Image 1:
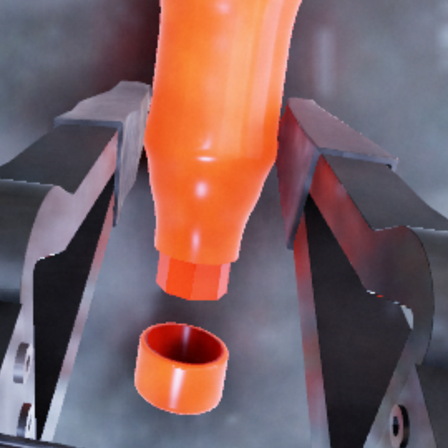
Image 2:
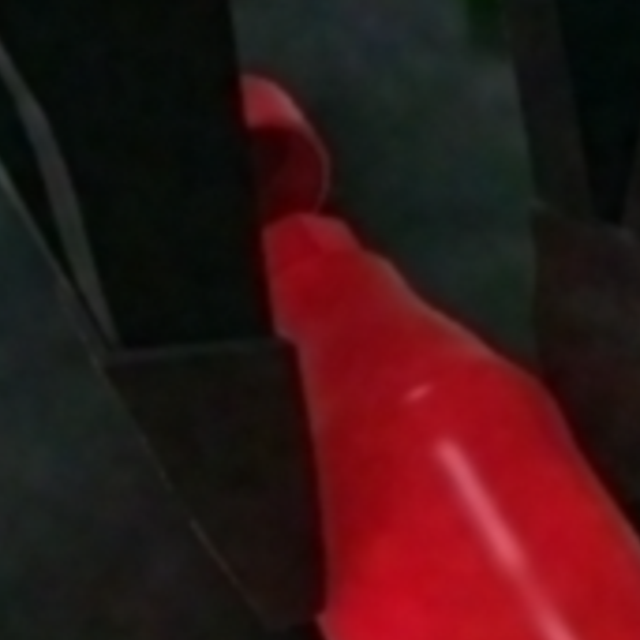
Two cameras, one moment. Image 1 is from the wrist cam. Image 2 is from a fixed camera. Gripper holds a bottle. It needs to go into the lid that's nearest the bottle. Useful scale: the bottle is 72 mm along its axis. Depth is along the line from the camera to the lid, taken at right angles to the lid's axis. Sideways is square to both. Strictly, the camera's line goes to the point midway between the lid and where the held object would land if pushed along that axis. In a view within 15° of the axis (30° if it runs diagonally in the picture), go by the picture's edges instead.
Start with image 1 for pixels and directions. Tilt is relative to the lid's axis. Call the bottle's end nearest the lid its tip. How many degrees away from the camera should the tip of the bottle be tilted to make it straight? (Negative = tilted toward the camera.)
2°
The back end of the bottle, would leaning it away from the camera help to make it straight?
No
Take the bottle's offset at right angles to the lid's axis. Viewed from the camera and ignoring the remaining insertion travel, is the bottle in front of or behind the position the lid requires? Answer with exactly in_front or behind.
behind
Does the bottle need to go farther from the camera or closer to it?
Closer to the camera, by 2.1 mm.
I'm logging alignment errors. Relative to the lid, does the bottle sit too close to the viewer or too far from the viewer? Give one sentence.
It sits too far from the viewer.
